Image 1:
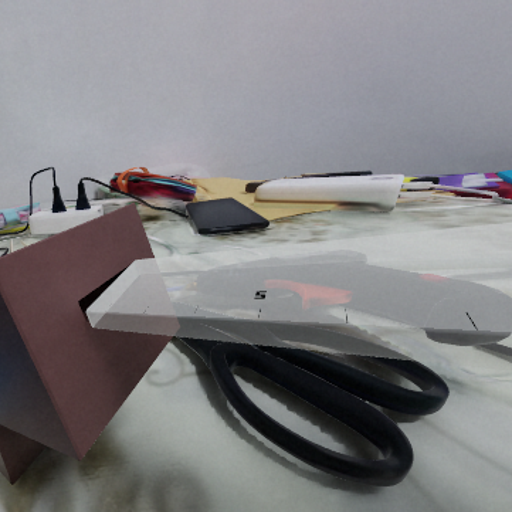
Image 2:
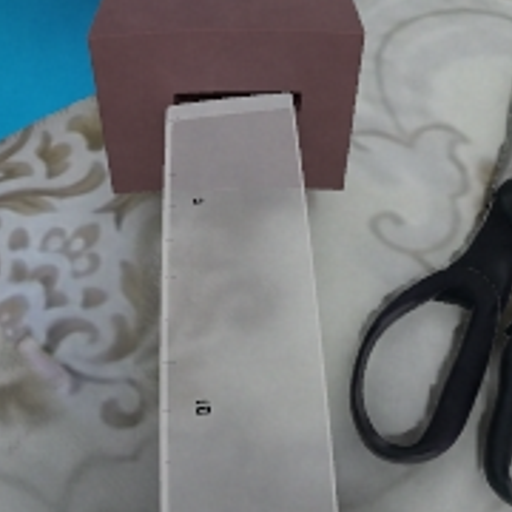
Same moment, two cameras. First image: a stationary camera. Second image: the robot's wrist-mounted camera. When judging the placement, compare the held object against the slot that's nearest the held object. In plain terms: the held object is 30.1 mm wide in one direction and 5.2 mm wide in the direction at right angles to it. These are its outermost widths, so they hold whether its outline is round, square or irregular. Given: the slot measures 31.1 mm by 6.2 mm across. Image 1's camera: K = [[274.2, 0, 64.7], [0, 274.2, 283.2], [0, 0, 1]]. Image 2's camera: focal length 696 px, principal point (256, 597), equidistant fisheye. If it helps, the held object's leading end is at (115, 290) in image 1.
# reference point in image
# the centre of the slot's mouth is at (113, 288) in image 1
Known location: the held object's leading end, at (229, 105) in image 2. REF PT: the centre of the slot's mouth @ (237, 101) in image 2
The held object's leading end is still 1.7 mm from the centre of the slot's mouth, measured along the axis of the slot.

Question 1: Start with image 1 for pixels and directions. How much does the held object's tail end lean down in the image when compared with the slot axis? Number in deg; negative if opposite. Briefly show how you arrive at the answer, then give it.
Leading end at (115, 290)
50 mm back along its center line: (375, 285)
If it were straight, that would be at (371, 245)
The difference has a component of 42.0 px down in the image
At about 6.34 px/mm, that's 42.0 / 6.34 = 6.6 mm
Its tail end leans asin(6.6 / 50) = 8° that way, so its leading end points up in the image
=> +8

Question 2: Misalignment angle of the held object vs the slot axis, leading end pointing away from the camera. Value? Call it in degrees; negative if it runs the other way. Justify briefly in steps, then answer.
If it were straight, the held object would be seen about 52° from end-on
It's seen about 57° from end-on
Its tail end leans 57 - 52 = 5° away from the camera, so its leading end points toward the camera
=> -5

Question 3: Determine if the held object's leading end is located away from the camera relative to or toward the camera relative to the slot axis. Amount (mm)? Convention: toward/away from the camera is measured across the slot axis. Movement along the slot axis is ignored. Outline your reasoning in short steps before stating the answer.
Image 1: leading end at (115, 290), slot at (113, 288)
Image 2: leading end at (229, 105), slot at (237, 101)
Let g be the gap along the axis, d the offset away from image 1's camera, and s the offset downward in image 1
s ≈ 0.7 mm
In image 1 it looks 0.3 mm out along the axis: 0.79 g + 0.61 d = 0.3
In image 2 it looks -1.9 mm across the axis (right is positive): 0.95 d - 0.32 s = -1.9
Solving: g = 1.7 mm, d = -1.8 mm
=> 1.8 mm toward

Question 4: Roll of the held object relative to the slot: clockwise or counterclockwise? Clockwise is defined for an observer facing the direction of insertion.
counterclockwise

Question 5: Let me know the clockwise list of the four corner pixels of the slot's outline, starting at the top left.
(77, 301), (135, 261), (141, 277), (86, 322)

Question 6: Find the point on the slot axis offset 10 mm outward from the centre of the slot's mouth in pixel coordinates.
(142, 282)

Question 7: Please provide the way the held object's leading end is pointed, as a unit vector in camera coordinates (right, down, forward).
[-0.72, 0.03, 0.69]

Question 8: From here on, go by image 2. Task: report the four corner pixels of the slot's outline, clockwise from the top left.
(173, 93), (302, 92), (300, 112), (174, 113)

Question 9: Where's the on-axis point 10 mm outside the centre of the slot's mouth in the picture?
(238, 121)

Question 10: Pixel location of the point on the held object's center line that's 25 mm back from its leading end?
(233, 172)

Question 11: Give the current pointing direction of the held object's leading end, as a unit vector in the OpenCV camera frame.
[-0.05, -0.98, 0.18]

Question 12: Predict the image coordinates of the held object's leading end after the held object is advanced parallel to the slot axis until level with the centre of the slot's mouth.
(229, 102)

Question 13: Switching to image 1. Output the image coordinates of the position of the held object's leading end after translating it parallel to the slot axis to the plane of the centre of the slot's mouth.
(110, 291)

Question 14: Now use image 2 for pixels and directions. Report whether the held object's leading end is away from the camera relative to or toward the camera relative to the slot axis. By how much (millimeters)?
0.1 mm away

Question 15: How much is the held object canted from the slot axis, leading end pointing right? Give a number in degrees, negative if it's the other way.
-1

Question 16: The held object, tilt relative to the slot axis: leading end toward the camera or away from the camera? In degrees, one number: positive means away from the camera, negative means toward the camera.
-8

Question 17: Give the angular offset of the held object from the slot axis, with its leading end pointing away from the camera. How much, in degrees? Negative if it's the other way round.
-8
